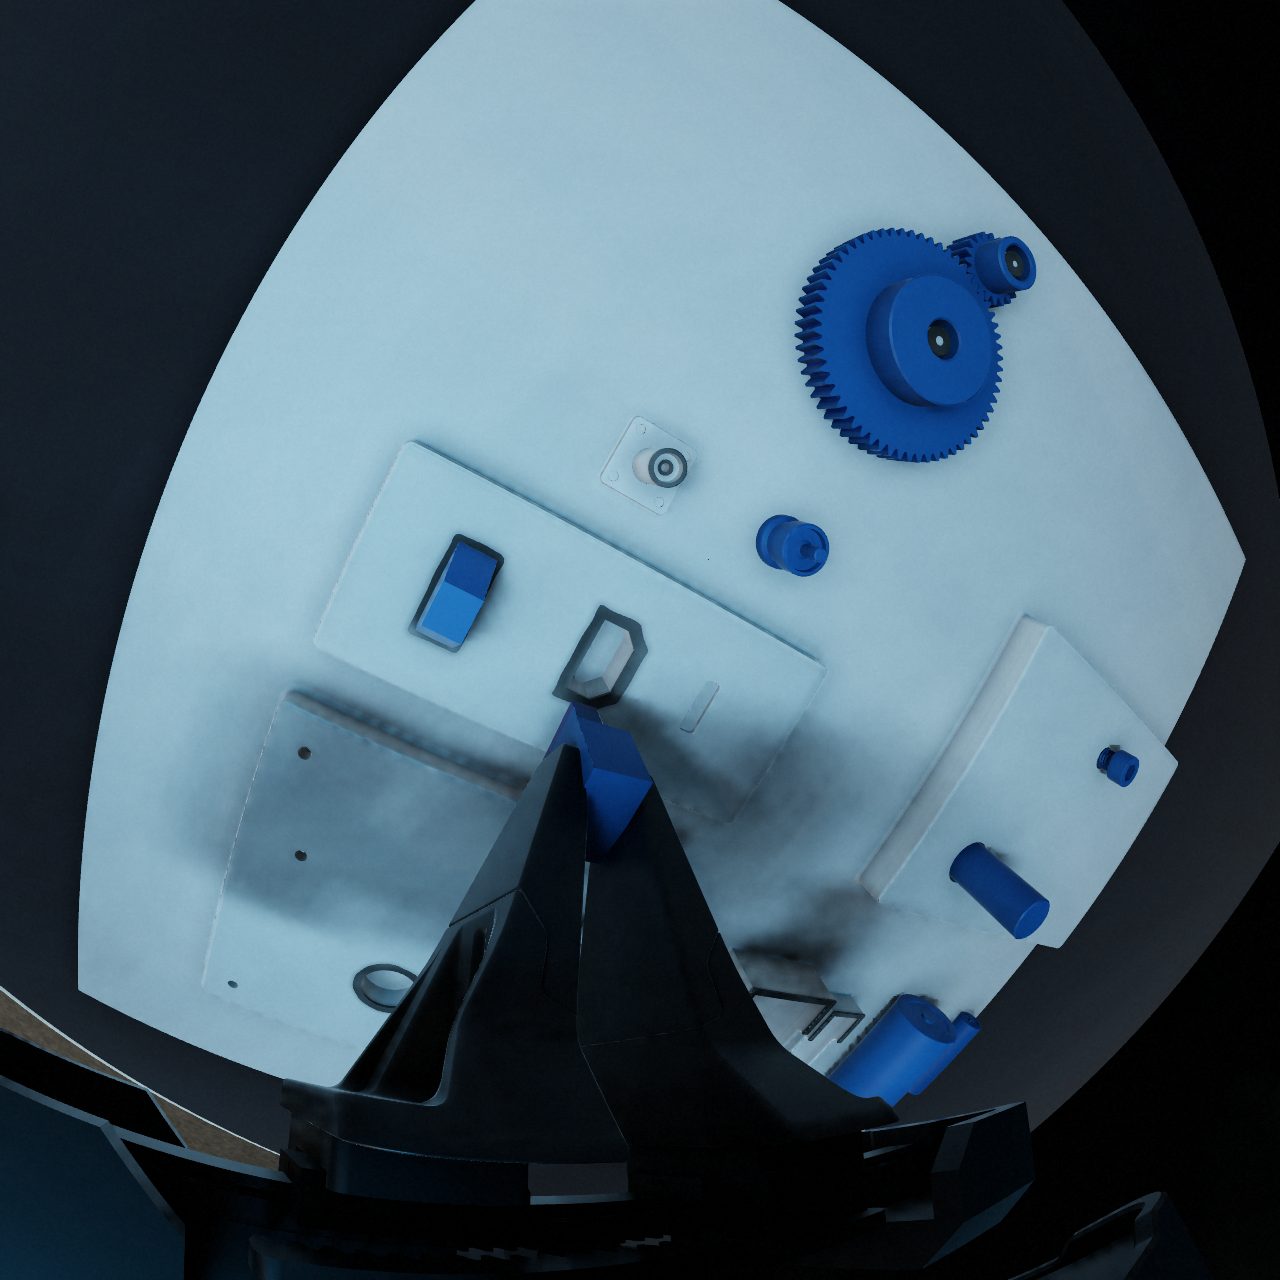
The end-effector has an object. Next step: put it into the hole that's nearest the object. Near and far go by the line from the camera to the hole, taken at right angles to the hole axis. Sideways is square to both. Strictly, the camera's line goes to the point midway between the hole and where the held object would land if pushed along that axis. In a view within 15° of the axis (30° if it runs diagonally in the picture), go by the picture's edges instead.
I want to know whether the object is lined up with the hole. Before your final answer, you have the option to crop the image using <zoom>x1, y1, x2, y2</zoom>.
<zoom>400, 580, 740, 920</zoom>
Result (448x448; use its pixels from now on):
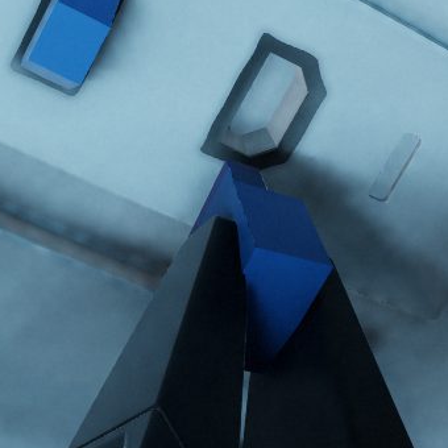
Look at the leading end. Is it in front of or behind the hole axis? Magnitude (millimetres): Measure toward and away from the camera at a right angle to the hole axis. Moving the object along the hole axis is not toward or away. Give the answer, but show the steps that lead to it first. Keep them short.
Leading end at [227, 207], hole at [269, 110]
Gap along the axis ≈ 14.0 mm
Pushed straight in, it lands at [216, 173]
Its miss has a component of 36.4 px away from the viewer
Scale that way ≈ 5.28 px/mm
Offset = 36.4 / 5.28 = 6.9 mm
So: 6.9 mm behind
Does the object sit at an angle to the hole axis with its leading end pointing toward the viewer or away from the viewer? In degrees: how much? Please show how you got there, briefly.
If it were straight, the object would be seen about 26° from end-on
It's seen about 36° from end-on
Its tail end leans 36 - 26 = 10° away from the viewer, so its leading end points toward the viewer
So: 10 degrees toward
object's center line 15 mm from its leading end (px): [245, 263]
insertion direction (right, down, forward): [-0.24, -0.29, 0.93]
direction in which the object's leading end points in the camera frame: [-0.26, -0.43, 0.86]
